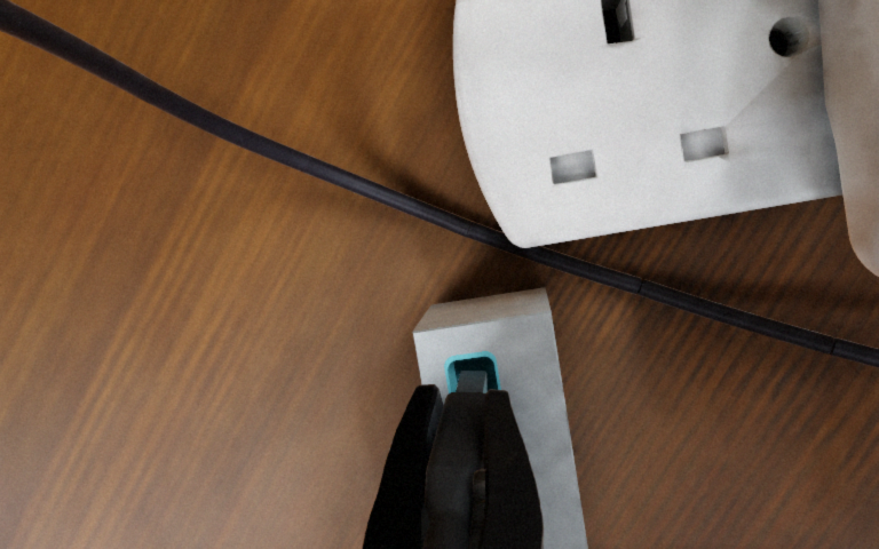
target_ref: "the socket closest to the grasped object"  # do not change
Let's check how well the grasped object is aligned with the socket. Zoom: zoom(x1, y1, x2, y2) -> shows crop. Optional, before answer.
zoom(370, 269, 650, 549)
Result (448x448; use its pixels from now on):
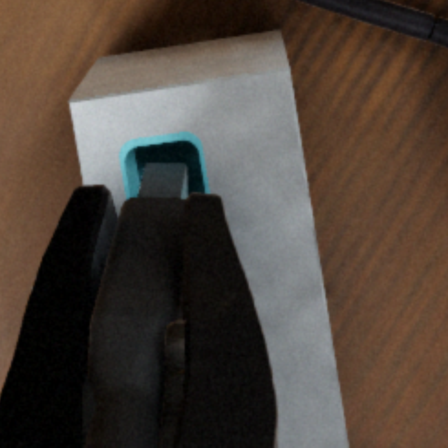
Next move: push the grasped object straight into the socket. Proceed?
No. Tilt the grasped object's tail end 9.7 deg to the near side, pivoting on its leading end. Twist it 8.6 deg counterclockwise, as seen from its tail end. Then guide it straight in.
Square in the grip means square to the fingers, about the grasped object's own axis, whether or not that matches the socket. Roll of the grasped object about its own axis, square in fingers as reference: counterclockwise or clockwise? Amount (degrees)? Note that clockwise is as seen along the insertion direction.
1.1 deg counterclockwise
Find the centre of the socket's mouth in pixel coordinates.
(170, 210)
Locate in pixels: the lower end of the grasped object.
(167, 215)
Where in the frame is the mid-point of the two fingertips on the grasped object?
(150, 218)
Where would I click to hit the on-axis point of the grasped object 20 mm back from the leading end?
(149, 307)
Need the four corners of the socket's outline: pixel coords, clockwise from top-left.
(122, 148), (196, 137), (218, 271), (144, 281)
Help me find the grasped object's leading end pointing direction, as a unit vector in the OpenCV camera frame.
[0.12, -0.28, 0.95]
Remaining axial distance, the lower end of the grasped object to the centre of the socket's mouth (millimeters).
2 mm
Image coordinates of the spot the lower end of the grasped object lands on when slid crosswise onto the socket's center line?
(169, 215)
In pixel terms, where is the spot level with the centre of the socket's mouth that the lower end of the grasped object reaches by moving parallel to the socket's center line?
(168, 209)
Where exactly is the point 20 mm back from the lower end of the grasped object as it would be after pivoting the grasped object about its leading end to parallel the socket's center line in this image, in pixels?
(155, 273)
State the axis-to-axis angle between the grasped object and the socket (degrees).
9.7
